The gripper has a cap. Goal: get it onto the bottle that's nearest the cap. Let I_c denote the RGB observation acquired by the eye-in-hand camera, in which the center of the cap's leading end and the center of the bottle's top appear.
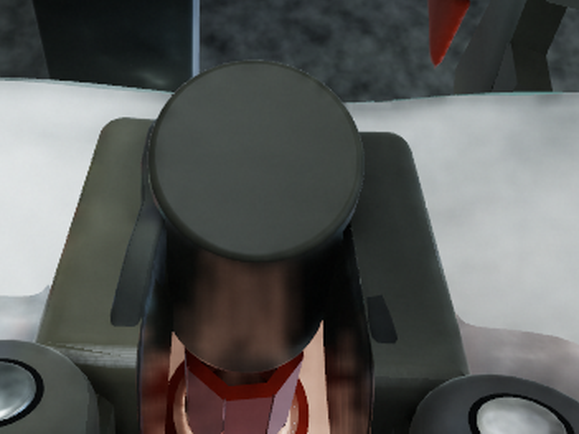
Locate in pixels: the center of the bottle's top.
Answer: (243, 338)

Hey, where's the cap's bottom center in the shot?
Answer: (244, 289)

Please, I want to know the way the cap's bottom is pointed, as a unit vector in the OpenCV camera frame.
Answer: [0.01, 0.54, 0.84]

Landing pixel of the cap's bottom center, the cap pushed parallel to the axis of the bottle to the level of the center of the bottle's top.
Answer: (243, 296)

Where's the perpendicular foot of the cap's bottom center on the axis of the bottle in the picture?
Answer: (244, 330)

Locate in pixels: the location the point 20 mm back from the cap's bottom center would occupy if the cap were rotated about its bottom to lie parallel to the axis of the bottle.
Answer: (250, 216)

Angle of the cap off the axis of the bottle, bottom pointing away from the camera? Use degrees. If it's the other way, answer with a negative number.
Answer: 1.0

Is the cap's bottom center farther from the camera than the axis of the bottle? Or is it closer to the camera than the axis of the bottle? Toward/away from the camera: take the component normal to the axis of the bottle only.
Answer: Farther
